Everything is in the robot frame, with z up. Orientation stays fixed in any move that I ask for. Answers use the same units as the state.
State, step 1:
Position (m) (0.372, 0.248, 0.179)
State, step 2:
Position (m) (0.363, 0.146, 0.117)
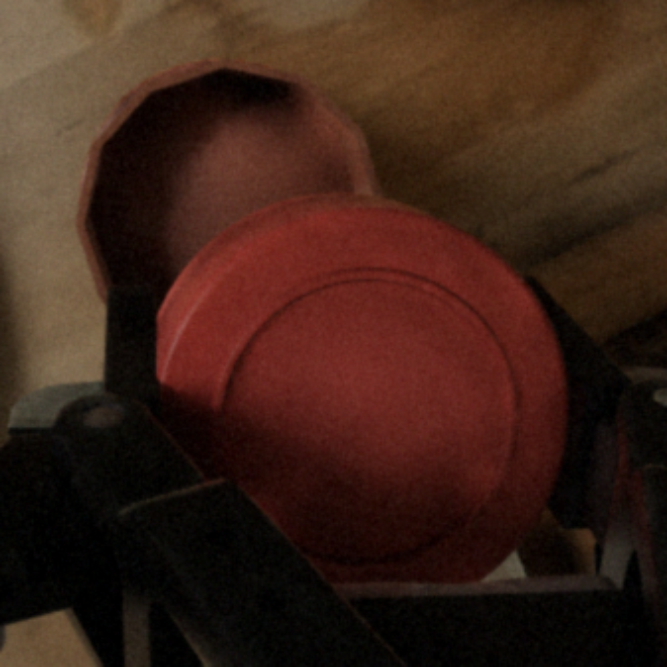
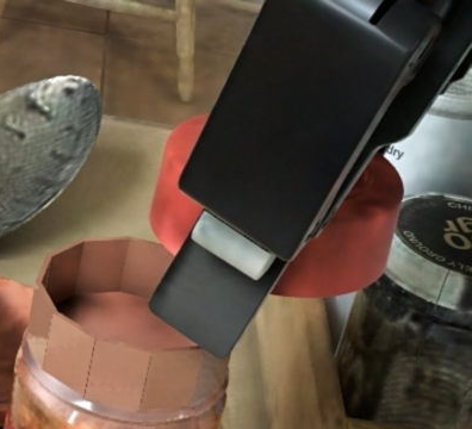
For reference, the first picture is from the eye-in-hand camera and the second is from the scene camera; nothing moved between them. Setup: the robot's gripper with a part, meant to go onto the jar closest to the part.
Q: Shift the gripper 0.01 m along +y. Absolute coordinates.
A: (0.363, 0.156, 0.117)

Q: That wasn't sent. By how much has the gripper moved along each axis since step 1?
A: (-0.009, -0.102, -0.062)

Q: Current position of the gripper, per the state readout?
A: (0.363, 0.146, 0.117)
